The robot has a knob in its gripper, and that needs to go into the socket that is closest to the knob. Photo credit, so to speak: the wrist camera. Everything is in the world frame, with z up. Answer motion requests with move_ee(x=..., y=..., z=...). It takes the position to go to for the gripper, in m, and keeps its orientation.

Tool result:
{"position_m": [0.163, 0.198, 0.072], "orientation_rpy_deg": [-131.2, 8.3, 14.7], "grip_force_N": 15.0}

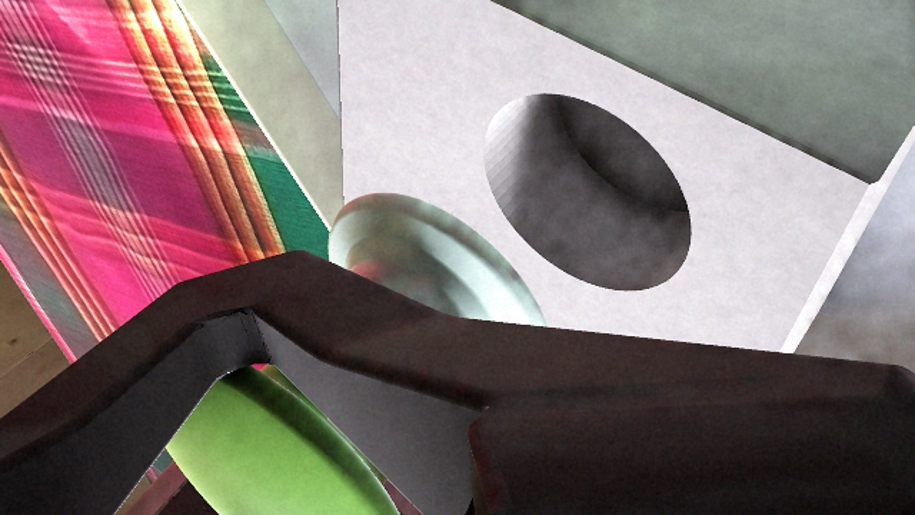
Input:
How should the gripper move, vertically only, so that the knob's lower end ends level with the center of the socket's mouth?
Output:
move_ee(x=0.163, y=0.198, z=0.040)

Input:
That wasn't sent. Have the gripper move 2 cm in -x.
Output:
move_ee(x=0.143, y=0.198, z=0.072)

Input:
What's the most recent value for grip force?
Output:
15.0 N
